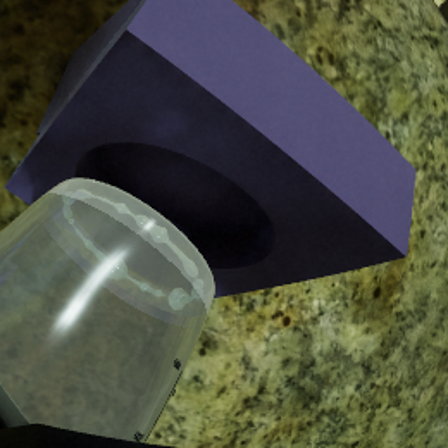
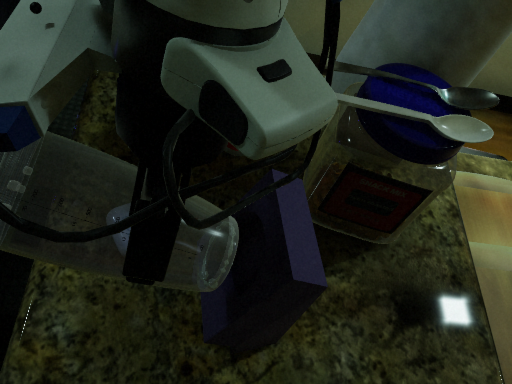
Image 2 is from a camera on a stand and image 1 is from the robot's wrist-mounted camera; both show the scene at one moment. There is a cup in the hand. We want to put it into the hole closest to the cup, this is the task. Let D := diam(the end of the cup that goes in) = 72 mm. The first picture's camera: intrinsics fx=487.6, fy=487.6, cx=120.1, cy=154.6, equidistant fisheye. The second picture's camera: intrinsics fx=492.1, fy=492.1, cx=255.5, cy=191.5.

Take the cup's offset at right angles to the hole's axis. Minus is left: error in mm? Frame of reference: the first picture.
-6.8 mm
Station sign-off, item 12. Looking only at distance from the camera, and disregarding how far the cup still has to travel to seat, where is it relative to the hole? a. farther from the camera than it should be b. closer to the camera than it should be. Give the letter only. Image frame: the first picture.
a
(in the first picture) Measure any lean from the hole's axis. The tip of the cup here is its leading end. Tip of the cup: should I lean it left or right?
Left.
